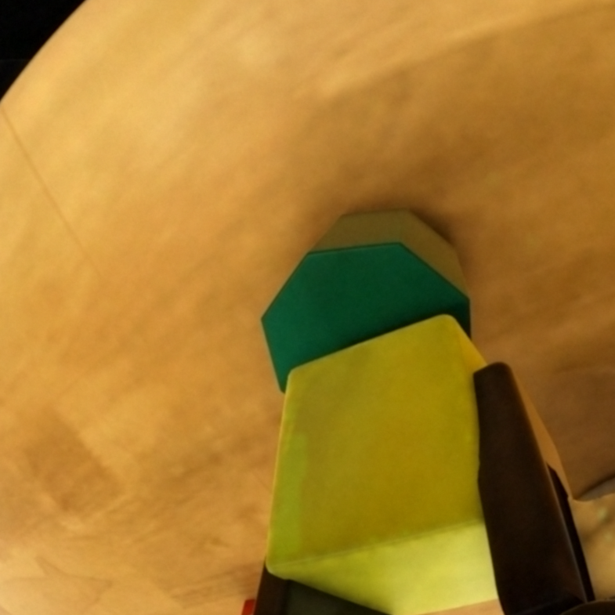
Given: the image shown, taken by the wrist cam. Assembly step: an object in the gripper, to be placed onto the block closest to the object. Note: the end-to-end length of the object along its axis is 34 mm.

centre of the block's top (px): (367, 348)
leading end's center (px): (410, 391)
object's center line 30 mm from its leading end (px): (428, 554)
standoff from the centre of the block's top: 0.0062 m
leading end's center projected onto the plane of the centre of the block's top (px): (411, 373)
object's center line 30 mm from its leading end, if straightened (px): (407, 526)
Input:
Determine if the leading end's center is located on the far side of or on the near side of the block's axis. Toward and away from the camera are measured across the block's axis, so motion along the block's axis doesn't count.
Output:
far side
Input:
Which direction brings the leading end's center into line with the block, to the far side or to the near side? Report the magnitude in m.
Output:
near side, 0.0043 m
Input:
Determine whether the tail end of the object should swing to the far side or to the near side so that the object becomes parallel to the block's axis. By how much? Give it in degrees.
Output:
near side, 13°
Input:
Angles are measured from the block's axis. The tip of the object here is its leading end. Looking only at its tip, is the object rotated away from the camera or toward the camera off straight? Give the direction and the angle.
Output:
Toward the camera, 13°
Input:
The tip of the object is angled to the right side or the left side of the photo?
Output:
It is angled to the left side.
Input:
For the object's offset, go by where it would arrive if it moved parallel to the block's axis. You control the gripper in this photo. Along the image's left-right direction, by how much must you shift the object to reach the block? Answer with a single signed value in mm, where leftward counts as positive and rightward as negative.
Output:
+8.5 mm
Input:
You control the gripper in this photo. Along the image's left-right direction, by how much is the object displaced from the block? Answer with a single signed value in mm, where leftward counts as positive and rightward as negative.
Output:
-8.5 mm
